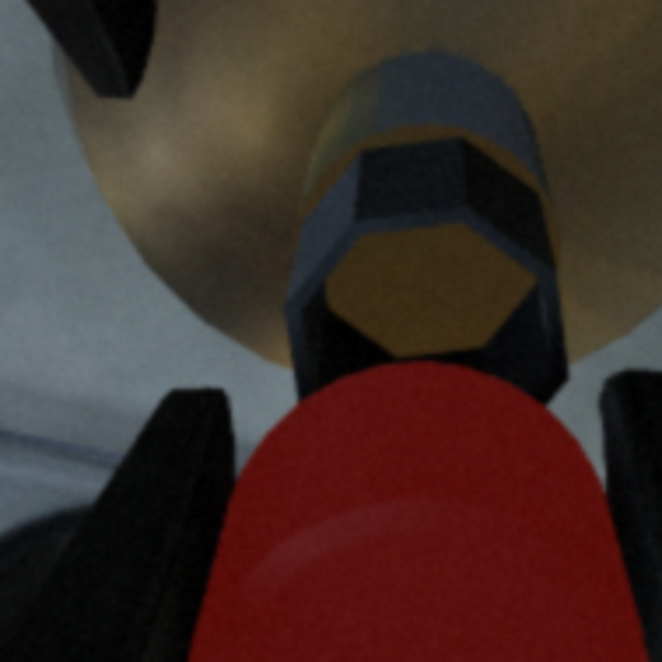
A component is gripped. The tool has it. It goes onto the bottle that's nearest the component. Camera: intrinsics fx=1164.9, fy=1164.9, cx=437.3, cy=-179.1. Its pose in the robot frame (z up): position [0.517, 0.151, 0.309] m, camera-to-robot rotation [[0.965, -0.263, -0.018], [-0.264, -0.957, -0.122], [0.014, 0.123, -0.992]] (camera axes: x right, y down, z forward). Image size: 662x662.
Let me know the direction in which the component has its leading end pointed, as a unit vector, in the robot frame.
[-0.03, -0.10, -0.99]
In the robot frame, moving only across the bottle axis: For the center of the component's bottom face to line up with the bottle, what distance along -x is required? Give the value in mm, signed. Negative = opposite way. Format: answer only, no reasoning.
-3.7
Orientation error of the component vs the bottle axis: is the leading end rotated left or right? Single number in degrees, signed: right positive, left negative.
0
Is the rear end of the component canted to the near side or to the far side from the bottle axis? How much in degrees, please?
near side, 6 degrees
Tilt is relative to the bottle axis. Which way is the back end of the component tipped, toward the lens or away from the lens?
Toward the lens
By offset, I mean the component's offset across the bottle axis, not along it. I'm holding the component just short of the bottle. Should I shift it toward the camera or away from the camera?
I should shift it toward the camera.
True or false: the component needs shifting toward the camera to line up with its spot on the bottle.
True
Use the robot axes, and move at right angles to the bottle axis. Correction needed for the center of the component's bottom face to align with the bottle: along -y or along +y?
+y
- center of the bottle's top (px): (428, 343)
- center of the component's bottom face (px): (418, 543)
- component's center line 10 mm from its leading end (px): (418, 629)
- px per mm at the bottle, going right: 11.1
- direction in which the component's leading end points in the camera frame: [-0.02, -0.01, 1.00]
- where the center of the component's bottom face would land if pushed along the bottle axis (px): (418, 456)
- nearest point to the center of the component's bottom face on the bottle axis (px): (428, 419)
